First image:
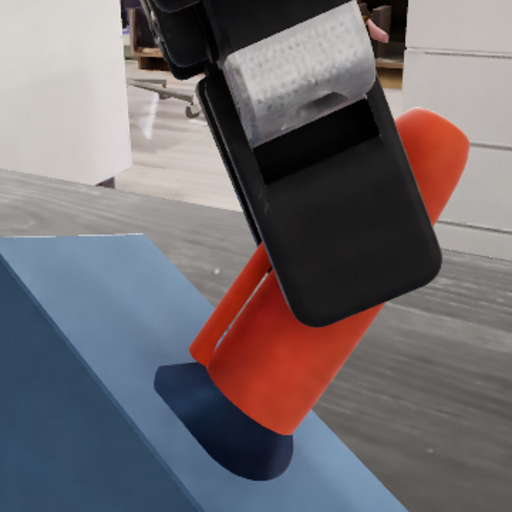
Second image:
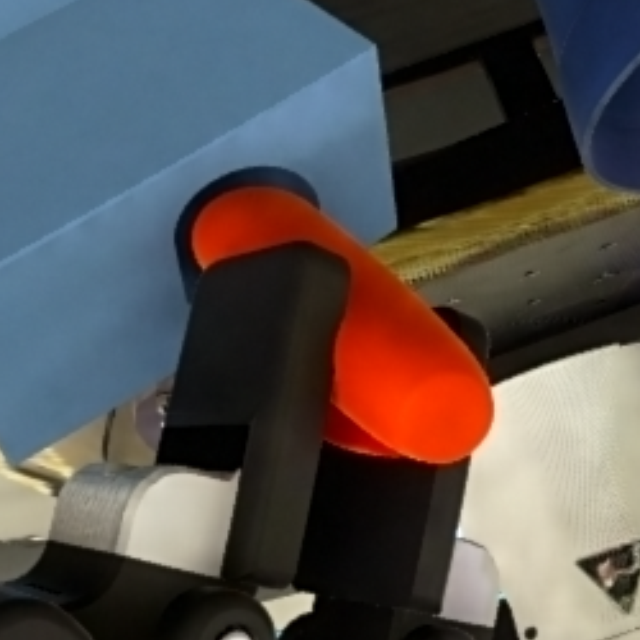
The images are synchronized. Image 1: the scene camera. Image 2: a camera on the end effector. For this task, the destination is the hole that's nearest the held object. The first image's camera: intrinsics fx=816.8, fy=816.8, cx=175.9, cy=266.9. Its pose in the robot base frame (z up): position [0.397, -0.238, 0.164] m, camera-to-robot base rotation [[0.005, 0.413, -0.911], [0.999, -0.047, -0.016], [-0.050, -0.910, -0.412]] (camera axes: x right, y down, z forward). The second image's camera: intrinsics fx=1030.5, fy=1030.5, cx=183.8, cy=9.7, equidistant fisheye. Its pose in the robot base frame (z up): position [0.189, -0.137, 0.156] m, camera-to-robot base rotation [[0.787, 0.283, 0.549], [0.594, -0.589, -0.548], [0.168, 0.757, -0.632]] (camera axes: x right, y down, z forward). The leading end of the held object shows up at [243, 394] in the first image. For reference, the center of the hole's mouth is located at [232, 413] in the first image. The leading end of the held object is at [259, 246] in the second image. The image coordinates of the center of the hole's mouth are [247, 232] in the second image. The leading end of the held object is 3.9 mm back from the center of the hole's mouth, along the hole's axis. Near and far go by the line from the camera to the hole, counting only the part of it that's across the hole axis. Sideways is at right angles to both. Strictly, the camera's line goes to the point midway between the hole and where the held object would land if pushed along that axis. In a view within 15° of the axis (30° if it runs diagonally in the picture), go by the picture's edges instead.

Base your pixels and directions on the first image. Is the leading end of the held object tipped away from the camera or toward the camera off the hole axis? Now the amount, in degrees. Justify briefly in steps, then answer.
If it were straight, the held object would be seen about 58° from end-on
It's seen about 77° from end-on
Its rear end leans 77 - 58 = 19° away from the camera, so its leading end points toward the camera
Answer: 19 deg toward
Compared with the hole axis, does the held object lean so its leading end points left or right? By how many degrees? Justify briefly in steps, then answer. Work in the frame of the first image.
Leading end at [243, 394]
50 mm back along its center line: [434, 129]
If it were straight, that would be at [428, 125]
The difference has a component of 7.6 px right
At about 7.22 px/mm, that's 7.6 / 7.22 = 1.1 mm
Its rear end leans asin(1.1 / 50) = 1° that way, so its leading end points left
Answer: 1 deg left
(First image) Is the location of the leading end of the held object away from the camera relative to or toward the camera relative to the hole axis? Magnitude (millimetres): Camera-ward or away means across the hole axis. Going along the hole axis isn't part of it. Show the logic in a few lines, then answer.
The first image: leading end at [243, 394], hole at [232, 413]
The second image: leading end at [259, 246], hole at [247, 232]
Let g be the gap along the axis, d the offset away from the first image's camera, and s the offset to the right in the first image
s ≈ -0.2 mm
In the first image it looks 3.5 mm out along the axis: 0.84 g + 0.55 d = 3.5
In the second image it looks 2.8 mm out along the axis: 0.77 g - 0.63 d - 0.03 s = 2.8
Solving: g = 3.9 mm, d = 0.4 mm
Answer: 0.4 mm away
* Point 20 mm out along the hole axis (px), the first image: [296, 320]
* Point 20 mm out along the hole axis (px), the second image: [328, 311]
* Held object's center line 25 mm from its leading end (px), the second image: [337, 321]
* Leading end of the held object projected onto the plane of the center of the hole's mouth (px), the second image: [245, 232]
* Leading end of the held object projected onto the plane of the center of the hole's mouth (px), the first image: [232, 411]
